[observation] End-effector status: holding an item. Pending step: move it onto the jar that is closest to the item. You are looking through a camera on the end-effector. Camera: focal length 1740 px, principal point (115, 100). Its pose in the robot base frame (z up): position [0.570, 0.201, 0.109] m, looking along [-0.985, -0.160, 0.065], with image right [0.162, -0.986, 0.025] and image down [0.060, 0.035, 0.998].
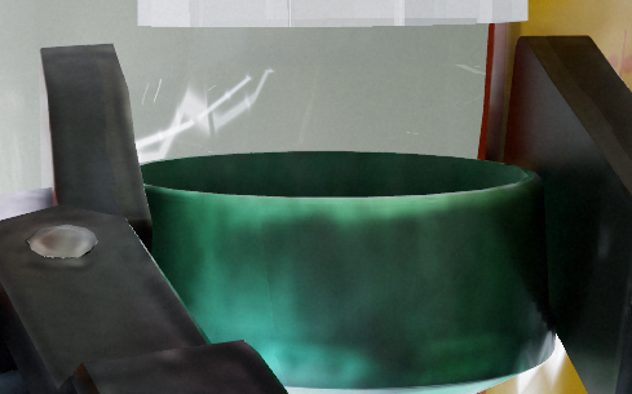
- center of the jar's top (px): (326, 24)
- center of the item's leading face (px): (323, 171)
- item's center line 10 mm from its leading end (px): (323, 276)
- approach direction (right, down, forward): [-0.02, -1.00, -0.06]
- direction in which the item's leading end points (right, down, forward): [-0.01, -1.00, -0.07]
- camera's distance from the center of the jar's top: 16.3 cm

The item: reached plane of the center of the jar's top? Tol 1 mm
no
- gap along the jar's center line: 13.9 mm
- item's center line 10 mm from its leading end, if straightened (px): (325, 277)
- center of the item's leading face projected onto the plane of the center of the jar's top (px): (320, 23)

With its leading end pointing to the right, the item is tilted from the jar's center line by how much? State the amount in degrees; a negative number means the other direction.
0.8

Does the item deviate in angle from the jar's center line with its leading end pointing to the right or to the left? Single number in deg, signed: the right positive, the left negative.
0.8

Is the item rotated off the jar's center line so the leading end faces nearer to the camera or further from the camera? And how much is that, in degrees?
0.4° nearer

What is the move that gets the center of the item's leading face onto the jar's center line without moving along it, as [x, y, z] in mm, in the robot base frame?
[1.6, -0.1, 0.0]

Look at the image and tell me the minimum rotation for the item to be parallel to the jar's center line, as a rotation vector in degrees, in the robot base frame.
[1, 1, 0]

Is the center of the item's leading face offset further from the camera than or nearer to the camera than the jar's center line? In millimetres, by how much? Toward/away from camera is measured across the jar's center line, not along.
Unclear from this view: probably between 13.0 mm nearer and 8.0 mm further. I'd look again from closer, or from another side.
